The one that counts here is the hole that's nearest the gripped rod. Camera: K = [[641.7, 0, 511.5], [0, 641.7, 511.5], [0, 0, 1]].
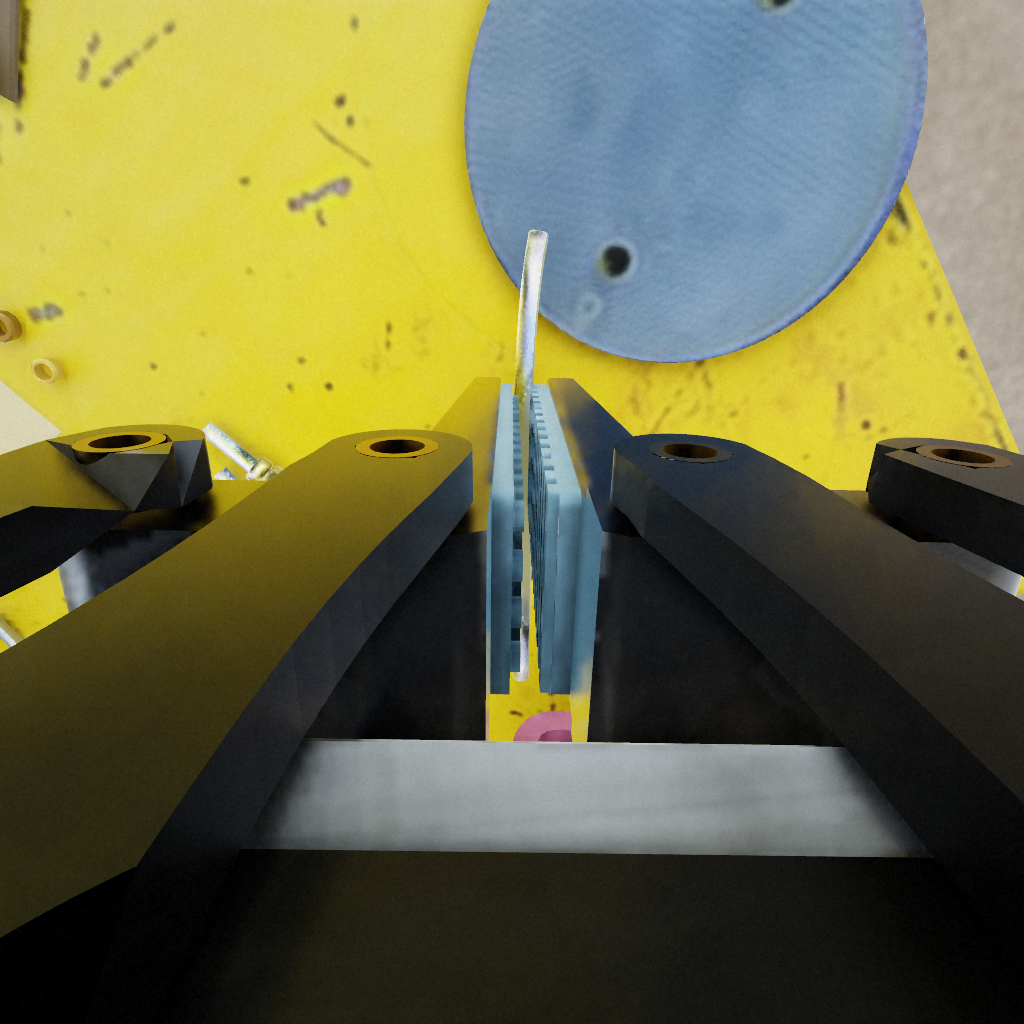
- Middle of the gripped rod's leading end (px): (520, 677)
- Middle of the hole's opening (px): (560, 743)
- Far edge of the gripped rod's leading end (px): (520, 673)
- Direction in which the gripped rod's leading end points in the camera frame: [-0.03, 0.97, 0.26]
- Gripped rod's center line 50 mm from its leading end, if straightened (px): (531, 438)
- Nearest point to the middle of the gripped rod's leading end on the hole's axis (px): (565, 694)
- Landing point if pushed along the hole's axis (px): (517, 726)
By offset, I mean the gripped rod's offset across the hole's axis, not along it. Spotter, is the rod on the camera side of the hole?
No
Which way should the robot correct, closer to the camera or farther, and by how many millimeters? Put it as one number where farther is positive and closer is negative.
-4 mm
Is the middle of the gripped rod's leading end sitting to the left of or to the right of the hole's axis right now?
Left
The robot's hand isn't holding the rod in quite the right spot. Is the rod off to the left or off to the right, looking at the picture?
It's off to the left.
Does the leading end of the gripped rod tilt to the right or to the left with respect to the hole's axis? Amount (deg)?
Right, 1°
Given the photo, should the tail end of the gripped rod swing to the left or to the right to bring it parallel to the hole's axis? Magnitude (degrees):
Right, 1°
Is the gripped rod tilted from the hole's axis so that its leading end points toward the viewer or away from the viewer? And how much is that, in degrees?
Toward, 10°
